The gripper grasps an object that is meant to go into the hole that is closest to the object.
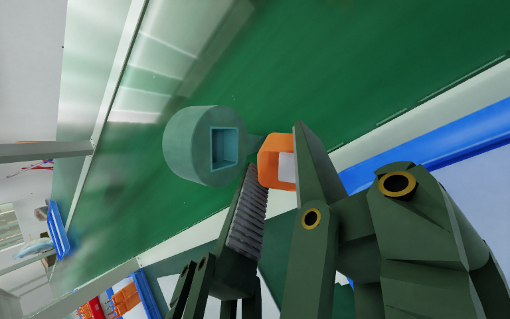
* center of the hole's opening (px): (225, 147)
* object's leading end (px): (262, 157)
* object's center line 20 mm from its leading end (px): (288, 160)
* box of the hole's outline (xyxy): [211, 128, 237, 169]
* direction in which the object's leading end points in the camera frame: [-0.96, -0.10, 0.27]
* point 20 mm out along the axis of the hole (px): (244, 150)
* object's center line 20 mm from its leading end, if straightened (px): (286, 161)
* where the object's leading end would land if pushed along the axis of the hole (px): (227, 152)

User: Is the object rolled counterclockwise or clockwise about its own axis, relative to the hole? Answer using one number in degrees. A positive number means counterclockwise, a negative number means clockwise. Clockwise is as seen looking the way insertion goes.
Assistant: 19

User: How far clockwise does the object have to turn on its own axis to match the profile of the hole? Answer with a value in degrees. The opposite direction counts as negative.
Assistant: 19

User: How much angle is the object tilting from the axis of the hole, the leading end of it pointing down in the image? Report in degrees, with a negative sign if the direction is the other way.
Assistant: 3

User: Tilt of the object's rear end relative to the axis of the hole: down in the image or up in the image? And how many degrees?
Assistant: up, 3°

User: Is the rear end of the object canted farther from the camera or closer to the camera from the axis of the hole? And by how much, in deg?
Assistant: farther, 15°

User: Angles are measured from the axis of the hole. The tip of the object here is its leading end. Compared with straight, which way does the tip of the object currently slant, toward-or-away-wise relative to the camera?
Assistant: Toward the camera

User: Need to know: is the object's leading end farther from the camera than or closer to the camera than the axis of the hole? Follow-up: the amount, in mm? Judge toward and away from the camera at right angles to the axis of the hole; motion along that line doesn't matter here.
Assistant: farther, 3.3 mm
